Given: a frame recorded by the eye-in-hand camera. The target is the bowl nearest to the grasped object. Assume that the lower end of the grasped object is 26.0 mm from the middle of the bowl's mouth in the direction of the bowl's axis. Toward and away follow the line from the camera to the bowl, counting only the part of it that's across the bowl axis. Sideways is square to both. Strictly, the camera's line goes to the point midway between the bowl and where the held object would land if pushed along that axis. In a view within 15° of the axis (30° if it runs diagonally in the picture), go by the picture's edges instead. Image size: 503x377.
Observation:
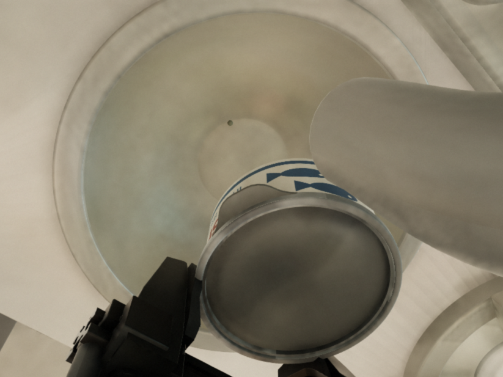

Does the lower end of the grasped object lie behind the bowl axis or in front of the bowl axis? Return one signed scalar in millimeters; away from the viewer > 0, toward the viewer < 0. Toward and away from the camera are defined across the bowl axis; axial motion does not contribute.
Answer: 6.8

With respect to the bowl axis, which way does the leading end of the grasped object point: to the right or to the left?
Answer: Right
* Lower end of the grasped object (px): (290, 235)
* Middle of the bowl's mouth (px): (260, 200)
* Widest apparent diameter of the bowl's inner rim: 343 px
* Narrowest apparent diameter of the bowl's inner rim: 319 px
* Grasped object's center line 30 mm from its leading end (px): (296, 286)
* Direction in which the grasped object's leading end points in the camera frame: [-0.01, -0.53, 0.85]
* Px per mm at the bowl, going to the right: 2.4
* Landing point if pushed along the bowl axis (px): (277, 209)
